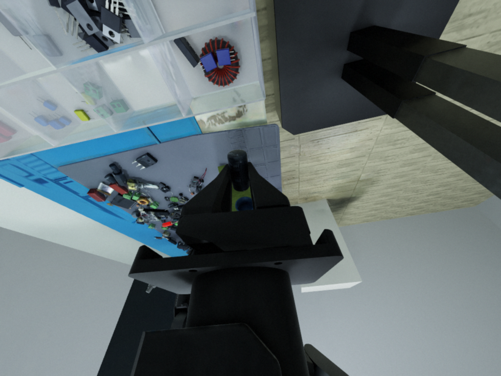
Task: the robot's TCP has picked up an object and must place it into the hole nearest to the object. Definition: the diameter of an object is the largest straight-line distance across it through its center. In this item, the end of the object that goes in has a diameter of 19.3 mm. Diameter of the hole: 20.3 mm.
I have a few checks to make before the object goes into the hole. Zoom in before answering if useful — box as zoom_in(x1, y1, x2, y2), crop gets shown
zoom_in(200, 130, 300, 230)
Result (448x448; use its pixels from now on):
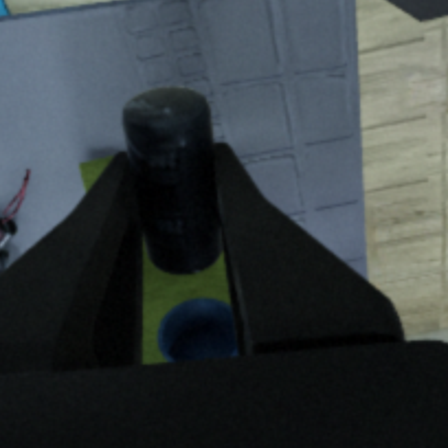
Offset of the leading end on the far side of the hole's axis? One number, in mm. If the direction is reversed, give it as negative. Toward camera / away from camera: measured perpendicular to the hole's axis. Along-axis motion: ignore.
10.6
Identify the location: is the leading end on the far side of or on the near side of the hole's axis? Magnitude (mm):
Far side, 10.6 mm
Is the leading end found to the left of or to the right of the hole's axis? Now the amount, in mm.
Left, 0.6 mm
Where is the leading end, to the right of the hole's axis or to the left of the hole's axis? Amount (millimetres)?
Left, 0.6 mm
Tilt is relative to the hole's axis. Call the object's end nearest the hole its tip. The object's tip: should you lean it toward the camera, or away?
away
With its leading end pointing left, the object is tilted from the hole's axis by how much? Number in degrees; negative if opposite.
0
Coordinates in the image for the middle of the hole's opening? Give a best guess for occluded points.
(201, 333)
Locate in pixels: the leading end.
(186, 253)
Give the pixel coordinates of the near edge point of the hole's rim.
(206, 367)
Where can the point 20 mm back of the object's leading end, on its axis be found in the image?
(175, 185)
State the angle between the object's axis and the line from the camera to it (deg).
51°
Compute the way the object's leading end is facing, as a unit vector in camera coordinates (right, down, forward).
[0.08, 0.76, 0.64]
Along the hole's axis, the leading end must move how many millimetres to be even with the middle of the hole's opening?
20.3 mm
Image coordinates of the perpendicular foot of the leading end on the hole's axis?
(194, 286)
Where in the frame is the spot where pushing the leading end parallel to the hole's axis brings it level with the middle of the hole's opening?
(194, 301)
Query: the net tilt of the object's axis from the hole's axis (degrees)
11°
